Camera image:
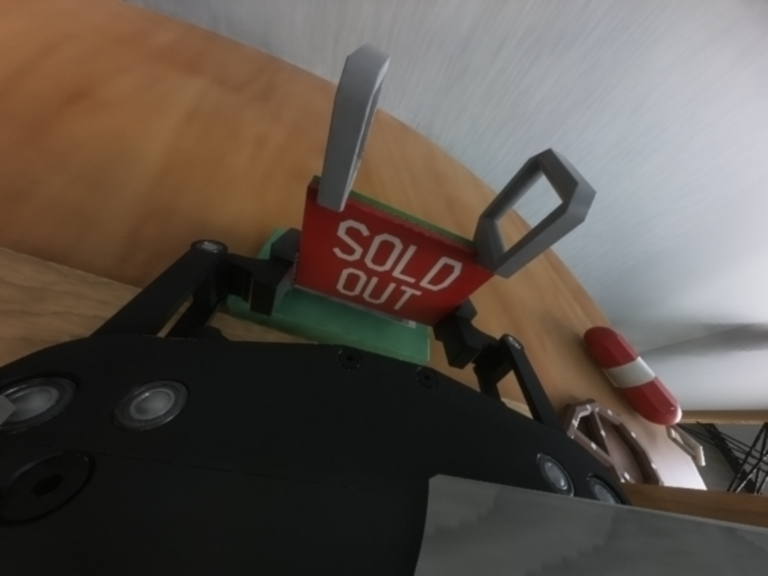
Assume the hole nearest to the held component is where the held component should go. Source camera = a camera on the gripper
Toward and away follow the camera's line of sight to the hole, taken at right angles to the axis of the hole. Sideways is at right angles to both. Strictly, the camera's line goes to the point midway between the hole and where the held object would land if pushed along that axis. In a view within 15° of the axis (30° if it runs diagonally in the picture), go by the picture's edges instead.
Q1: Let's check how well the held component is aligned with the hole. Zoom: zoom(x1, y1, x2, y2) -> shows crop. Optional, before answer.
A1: zoom(200, 10, 550, 360)
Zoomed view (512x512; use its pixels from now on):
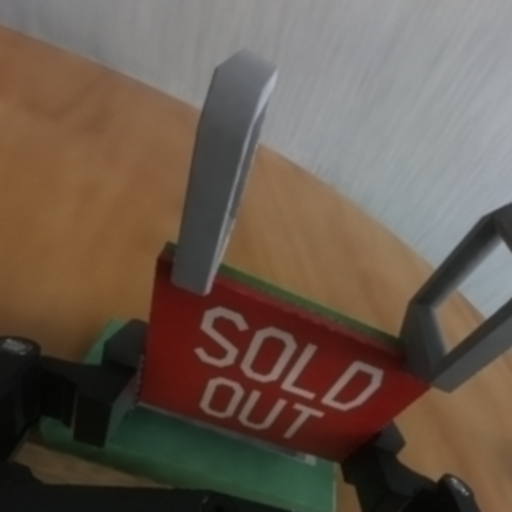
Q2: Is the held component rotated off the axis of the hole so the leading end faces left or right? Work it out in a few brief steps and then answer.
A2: Leading end at (247, 426)
50 mm back along its center line: (340, 276)
If it were straight, that would be at (349, 282)
The difference has a component of 11.2 px left
At about 5.96 px/mm, that's 11.2 / 5.96 = 1.9 mm
Its top leans asin(1.9 / 50) = 2° that way, so its leading end points right
Answer: Right
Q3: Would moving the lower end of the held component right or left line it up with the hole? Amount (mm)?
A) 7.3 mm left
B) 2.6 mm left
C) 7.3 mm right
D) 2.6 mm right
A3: A
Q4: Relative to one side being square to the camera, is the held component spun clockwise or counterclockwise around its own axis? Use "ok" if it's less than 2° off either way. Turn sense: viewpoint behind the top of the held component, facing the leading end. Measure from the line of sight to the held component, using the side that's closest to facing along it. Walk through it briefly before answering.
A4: Across its leading end, its midline runs from (142, 393) to (338, 455)
Square to the camera, that would run from (158, 371) to (334, 480)
So it's rolled about 17° counterclockwise
Answer: Counterclockwise
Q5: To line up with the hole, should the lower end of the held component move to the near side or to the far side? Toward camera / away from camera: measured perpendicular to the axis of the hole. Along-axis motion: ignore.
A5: Far side
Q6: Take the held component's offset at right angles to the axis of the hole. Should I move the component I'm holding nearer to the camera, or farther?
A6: I should move it farther.
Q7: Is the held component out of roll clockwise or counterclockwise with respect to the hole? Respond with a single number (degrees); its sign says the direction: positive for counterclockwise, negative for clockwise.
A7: +1
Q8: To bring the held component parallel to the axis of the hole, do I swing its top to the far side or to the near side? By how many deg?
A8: 0°
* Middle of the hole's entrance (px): (219, 422)
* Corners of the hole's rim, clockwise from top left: (125, 379), (306, 443), (305, 461), (115, 397)
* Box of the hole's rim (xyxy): [115, 379, 306, 461]
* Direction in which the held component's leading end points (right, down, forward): [-0.36, 0.55, 0.75]
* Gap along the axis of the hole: 8.3 mm
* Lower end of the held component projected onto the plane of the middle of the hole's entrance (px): (237, 439)
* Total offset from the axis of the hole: 7.5 mm
